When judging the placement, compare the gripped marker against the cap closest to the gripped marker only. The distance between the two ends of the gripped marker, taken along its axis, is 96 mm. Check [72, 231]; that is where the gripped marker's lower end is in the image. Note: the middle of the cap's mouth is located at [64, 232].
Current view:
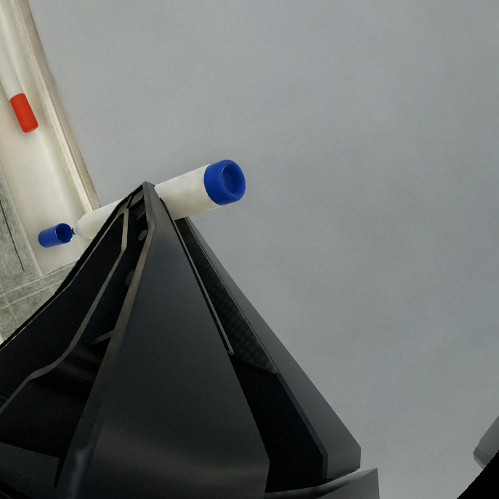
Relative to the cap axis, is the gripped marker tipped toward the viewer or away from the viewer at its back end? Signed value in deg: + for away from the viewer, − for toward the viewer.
-8

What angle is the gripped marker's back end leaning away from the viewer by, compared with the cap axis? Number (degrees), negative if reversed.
-8

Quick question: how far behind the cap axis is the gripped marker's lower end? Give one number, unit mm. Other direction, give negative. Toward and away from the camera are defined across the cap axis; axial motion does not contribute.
-1.8

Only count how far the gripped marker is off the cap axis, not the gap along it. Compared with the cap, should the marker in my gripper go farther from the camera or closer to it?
It should go farther from the camera.
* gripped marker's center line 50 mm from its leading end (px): [127, 214]
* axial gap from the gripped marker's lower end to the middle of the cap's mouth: 11.9 mm
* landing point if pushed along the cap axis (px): [61, 235]
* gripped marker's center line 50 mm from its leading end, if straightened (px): [142, 208]
